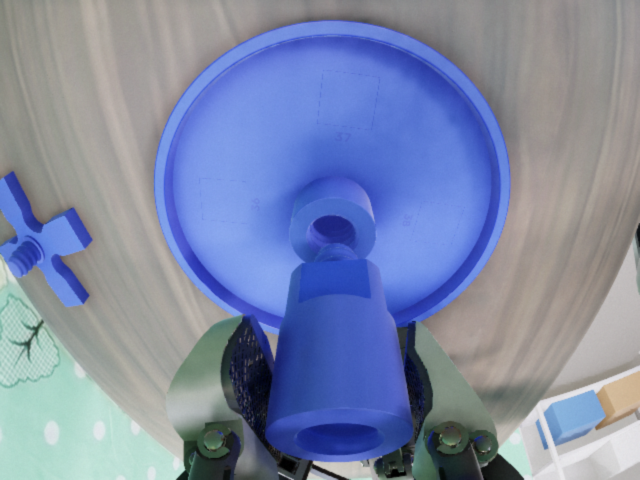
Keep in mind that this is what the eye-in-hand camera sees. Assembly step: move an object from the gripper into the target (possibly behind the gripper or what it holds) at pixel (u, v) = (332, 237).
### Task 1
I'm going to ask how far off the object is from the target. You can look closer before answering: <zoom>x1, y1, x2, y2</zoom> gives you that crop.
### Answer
<zoom>130, 200, 410, 480</zoom>
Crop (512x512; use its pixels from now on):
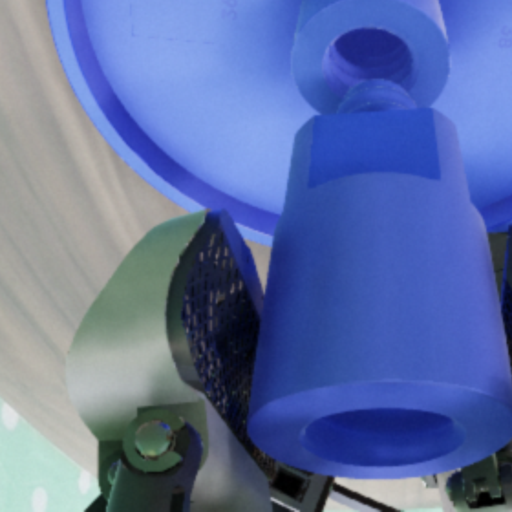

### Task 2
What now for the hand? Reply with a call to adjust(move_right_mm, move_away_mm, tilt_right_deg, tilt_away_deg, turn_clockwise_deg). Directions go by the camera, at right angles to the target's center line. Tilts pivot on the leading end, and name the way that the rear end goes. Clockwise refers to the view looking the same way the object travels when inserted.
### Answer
adjust(-1.5, -5.3, 0, 1, 0)

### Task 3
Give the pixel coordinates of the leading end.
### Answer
(376, 103)

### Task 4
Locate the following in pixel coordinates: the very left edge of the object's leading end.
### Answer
(343, 104)

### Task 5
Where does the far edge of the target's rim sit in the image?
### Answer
(371, 106)

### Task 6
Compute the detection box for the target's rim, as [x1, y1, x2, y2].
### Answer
[323, 27, 418, 106]

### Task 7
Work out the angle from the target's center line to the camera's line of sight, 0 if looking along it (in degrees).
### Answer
34°

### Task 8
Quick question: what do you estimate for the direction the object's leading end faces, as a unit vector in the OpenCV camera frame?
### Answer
[0.02, -0.55, 0.84]

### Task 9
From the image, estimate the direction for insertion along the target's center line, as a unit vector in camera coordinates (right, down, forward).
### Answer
[0.03, -0.56, 0.83]

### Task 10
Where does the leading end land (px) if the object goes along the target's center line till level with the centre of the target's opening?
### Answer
(376, 84)

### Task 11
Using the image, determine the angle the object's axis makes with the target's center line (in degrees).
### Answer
1°
